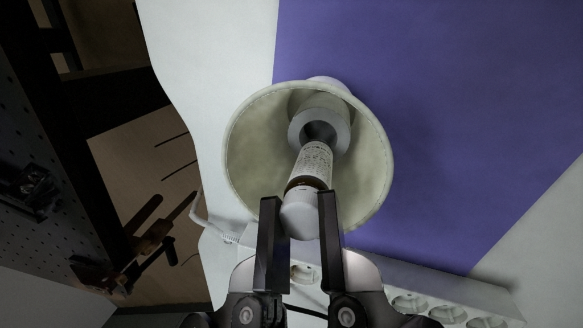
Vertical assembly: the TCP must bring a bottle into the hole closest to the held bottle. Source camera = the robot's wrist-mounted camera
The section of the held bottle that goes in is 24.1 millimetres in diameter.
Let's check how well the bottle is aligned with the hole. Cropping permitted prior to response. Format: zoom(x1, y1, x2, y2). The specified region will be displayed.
zoom(240, 70, 430, 260)
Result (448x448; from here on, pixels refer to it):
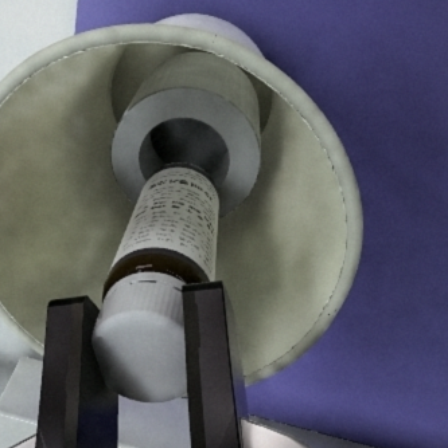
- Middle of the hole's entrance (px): (183, 161)
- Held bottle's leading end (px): (180, 196)
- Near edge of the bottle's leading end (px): (189, 161)
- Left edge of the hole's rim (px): (139, 151)
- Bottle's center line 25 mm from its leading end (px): (172, 231)
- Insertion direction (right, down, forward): [0.20, -0.50, 0.84]
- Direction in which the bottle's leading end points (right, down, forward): [0.19, -0.42, 0.89]
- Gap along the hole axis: 3.2 mm
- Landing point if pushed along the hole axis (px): (181, 192)
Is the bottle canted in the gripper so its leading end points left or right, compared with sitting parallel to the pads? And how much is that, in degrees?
1° right
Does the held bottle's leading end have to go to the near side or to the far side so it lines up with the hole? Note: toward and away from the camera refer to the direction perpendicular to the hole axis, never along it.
Near side
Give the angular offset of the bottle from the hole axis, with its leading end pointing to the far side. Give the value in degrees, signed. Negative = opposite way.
5
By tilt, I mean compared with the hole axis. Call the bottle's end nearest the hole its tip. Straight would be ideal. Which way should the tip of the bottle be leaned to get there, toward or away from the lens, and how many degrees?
Toward the lens, 5°
